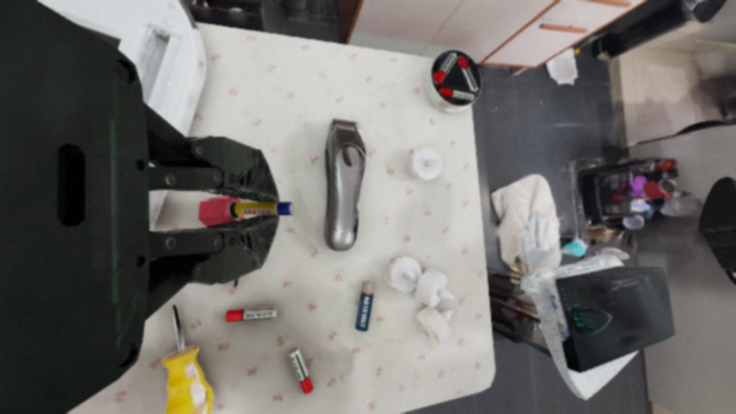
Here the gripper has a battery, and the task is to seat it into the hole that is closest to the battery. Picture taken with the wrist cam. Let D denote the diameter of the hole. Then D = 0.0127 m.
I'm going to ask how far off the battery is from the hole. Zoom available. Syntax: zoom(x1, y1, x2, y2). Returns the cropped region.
zoom(180, 150, 300, 270)
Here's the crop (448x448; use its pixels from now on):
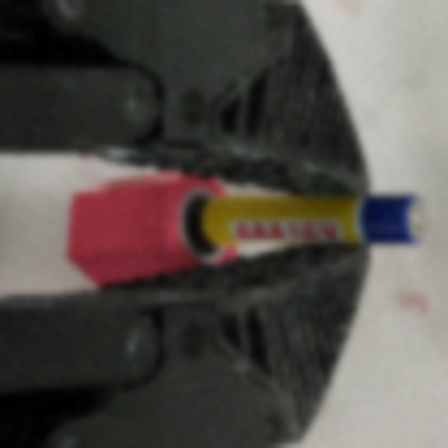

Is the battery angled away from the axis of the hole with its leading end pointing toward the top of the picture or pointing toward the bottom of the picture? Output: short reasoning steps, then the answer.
Leading end at (216, 220)
30 mm back along its center line: (353, 219)
If it were straight, that would be at (353, 202)
The difference has a component of 16.8 px toward the bottom of the picture
At about 5.03 px/mm, that's 16.8 / 5.03 = 3.3 mm
Its rear end leans asin(3.3 / 30) = 6° that way, so its leading end points toward the top of the picture
Answer: Up

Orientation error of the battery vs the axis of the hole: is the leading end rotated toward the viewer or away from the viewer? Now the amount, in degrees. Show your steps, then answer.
If it were straight, the battery would be seen about 55° from end-on
It's seen about 54° from end-on
Its rear end leans 55 - 54 = 1° toward the viewer, so its leading end points away from the viewer
Answer: Away, 1°

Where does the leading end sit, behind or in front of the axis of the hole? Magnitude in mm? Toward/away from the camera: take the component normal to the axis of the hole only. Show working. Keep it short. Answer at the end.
Leading end at (216, 220), hole at (204, 225)
Gap along the axis ≈ 3.9 mm
Pushed straight in, it lands at (199, 222)
Its miss has a component of 4.9 px toward the viewer
Scale that way ≈ 3.17 px/mm
Offset = 4.9 / 3.17 = 1.5 mm
Answer: In front, 1.5 mm

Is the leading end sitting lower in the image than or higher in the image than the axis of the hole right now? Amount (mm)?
Higher, 0.6 mm

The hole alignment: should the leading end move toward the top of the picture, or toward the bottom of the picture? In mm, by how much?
Down, 0.6 mm

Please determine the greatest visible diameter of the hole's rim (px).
62 px

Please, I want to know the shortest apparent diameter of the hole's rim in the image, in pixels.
40 px

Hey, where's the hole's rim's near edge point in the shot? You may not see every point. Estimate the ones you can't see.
(184, 227)

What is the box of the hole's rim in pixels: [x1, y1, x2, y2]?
[183, 194, 224, 255]

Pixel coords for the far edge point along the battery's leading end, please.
(232, 218)

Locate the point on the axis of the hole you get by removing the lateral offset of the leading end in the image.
(221, 222)

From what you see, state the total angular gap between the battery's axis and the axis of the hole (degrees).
7°
